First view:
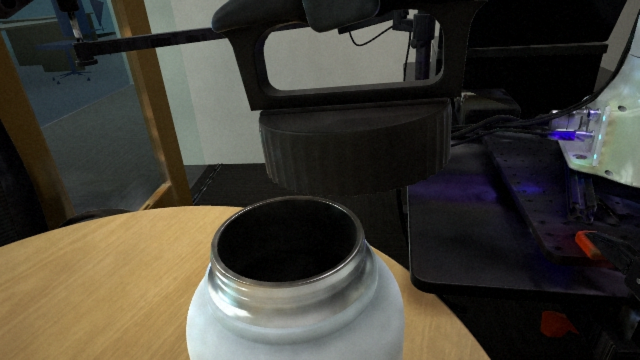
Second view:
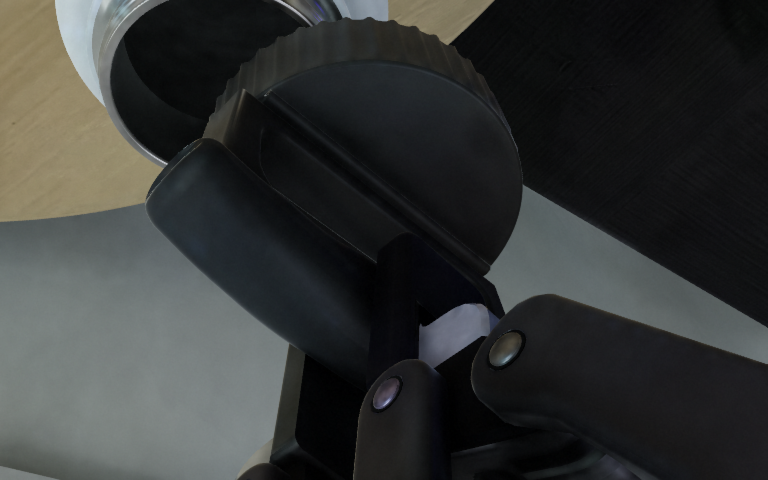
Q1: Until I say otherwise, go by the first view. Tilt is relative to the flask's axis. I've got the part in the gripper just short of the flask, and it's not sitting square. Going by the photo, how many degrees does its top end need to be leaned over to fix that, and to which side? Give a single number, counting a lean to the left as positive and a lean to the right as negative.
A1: -3.6°

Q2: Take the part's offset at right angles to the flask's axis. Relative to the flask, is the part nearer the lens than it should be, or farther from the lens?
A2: Farther

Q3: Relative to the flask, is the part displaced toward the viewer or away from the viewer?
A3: Away from the viewer

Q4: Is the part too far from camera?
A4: Yes

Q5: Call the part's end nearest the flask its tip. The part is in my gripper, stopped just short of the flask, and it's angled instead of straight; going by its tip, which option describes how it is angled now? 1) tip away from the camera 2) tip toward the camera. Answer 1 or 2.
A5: 2

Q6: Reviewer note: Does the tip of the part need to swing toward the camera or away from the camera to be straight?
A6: The tip needs to swing 4.3° away from the camera.

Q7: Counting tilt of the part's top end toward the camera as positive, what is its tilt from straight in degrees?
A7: -4.3°

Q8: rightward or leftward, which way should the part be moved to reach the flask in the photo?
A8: leftward

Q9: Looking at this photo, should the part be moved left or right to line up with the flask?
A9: It should be moved left.

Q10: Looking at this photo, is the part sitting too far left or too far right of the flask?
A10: It's sitting too far right.
